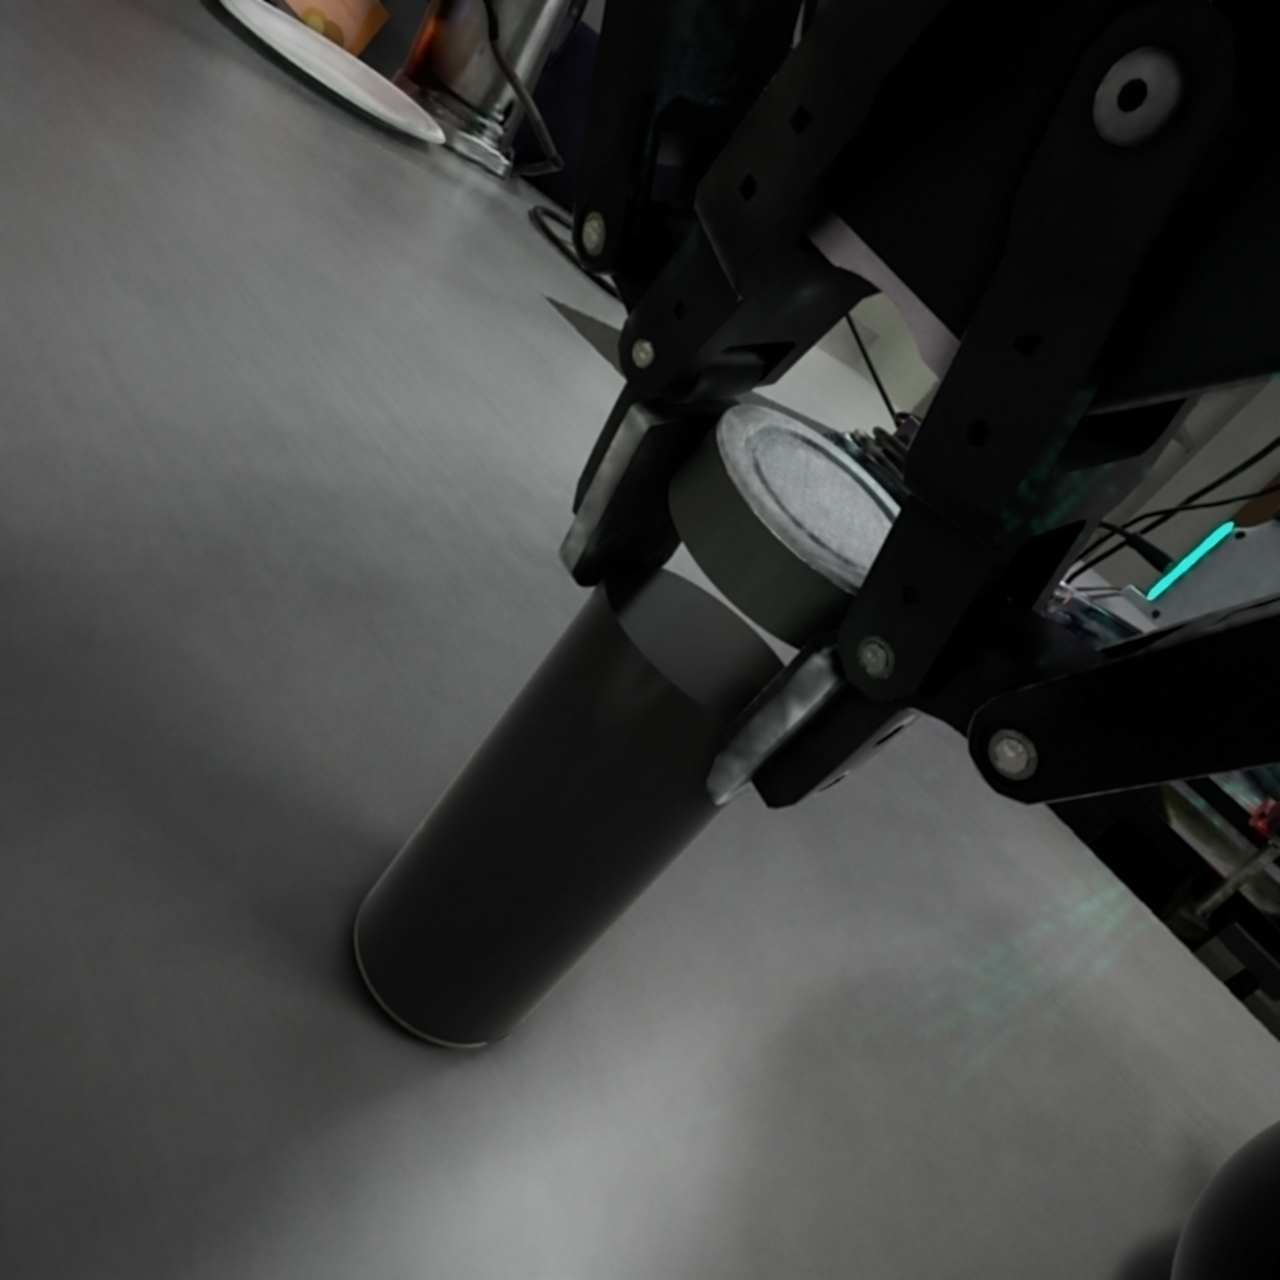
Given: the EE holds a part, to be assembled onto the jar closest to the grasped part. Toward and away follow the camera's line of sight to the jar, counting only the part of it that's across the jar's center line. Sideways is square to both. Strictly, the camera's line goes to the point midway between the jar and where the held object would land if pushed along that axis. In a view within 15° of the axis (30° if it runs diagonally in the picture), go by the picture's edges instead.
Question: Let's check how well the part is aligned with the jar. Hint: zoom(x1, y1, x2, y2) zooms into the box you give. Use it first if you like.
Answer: zoom(510, 310, 1010, 810)
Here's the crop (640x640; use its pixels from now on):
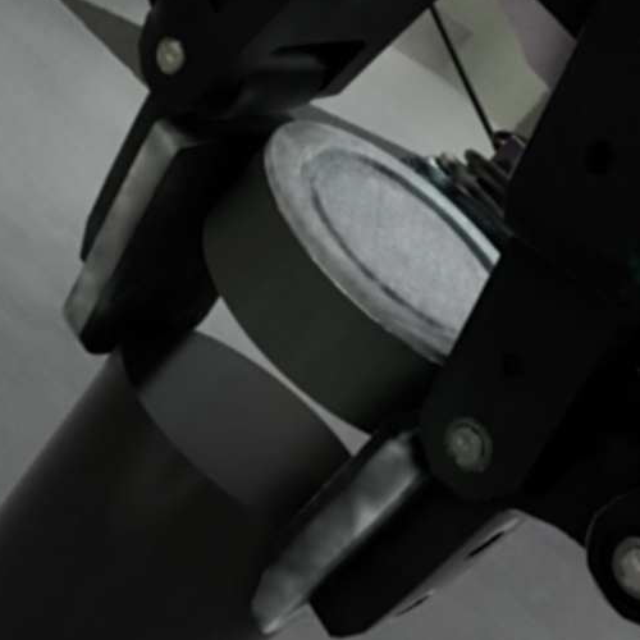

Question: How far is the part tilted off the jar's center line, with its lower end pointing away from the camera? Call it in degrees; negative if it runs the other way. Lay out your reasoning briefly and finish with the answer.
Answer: Lower end at (341, 317)
10 mm back along its center line: (395, 259)
If it were straight, that would be at (395, 252)
The difference has a component of 3.0 px closer to the camera
At about 1.68 px/mm, that's 3.0 / 1.68 = 1.8 mm
Its rear end leans asin(1.8 / 10) = 10° that way, so its lower end points farther from the camera
Answer: 10

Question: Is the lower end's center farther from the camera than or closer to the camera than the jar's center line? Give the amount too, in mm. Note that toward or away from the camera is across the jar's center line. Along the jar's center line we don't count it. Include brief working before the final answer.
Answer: Lower end at (341, 317), jar at (254, 426)
Gap along the axis ≈ 17.9 mm
Pushed straight on, it lands at (252, 423)
Its miss has a component of 1.4 px farther from the camera
Scale that way ≈ 2.92 px/mm
Offset = 1.4 / 2.92 = 0.5 mm
Answer: Farther, 0.5 mm

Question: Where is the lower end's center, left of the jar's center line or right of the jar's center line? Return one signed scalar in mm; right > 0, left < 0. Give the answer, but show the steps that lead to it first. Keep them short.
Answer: Lower end at (341, 317), jar at (254, 426)
Gap along the axis ≈ 17.9 mm
Pushed straight on, it lands at (252, 423)
Its miss has a component of 2.9 px left
Scale that way ≈ 7.89 px/mm
Offset = 2.9 / 7.89 = 0.4 mm
Answer: -0.4
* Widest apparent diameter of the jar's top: 319 px
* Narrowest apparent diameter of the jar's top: 119 px
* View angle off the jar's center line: 68 degrees
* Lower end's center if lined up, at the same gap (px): (343, 319)
